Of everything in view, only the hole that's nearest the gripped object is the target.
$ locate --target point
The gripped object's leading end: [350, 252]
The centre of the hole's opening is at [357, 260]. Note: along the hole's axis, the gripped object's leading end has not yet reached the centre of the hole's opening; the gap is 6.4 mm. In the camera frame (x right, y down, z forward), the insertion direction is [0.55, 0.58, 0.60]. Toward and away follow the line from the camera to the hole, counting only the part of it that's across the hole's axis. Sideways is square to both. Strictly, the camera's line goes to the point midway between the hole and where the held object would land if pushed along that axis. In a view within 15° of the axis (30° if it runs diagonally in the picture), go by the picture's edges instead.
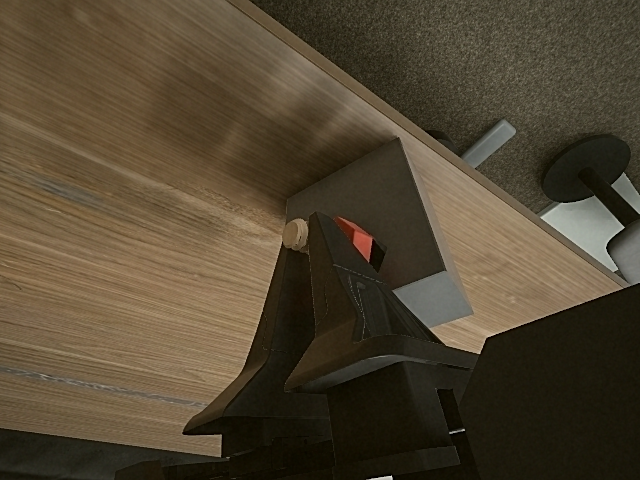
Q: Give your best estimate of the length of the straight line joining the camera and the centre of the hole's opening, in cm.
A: 16.2 cm

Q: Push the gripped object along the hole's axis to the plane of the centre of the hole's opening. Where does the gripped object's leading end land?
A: [357, 260]

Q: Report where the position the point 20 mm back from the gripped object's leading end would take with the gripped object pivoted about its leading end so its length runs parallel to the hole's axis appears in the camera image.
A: [326, 226]

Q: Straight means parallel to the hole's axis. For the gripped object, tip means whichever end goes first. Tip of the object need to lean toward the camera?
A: Yes

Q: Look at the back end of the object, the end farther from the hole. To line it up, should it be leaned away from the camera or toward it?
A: Away

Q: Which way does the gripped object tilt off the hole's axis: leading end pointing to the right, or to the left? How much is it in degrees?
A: Right, 19 degrees

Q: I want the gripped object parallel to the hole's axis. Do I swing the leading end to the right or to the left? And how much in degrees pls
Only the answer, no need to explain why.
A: Left, 19 degrees
